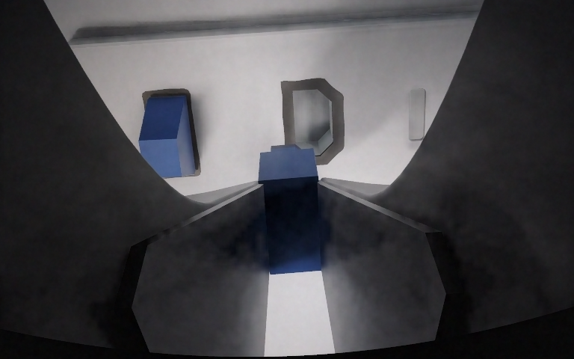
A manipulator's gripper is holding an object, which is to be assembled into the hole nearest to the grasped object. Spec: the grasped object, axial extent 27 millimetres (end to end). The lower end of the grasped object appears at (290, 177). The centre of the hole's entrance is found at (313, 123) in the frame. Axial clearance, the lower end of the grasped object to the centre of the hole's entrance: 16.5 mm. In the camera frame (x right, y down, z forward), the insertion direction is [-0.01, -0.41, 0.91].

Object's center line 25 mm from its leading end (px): (292, 223)
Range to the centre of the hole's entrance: 15.5 cm
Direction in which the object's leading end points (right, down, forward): [-0.01, -0.38, 0.93]
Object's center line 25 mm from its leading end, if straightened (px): (292, 227)
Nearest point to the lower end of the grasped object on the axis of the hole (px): (316, 146)
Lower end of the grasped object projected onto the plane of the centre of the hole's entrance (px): (289, 151)
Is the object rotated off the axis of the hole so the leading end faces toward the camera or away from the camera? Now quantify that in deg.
Away, 2 degrees
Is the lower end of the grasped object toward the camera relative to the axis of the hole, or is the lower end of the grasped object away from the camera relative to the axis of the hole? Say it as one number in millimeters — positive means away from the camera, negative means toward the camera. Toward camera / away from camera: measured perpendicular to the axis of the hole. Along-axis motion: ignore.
7
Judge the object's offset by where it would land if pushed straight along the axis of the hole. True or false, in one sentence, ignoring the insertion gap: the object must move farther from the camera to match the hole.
False, it must not move farther from the camera.
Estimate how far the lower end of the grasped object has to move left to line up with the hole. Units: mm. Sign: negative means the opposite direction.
-7
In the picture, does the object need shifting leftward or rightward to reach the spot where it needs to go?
It needs shifting rightward.
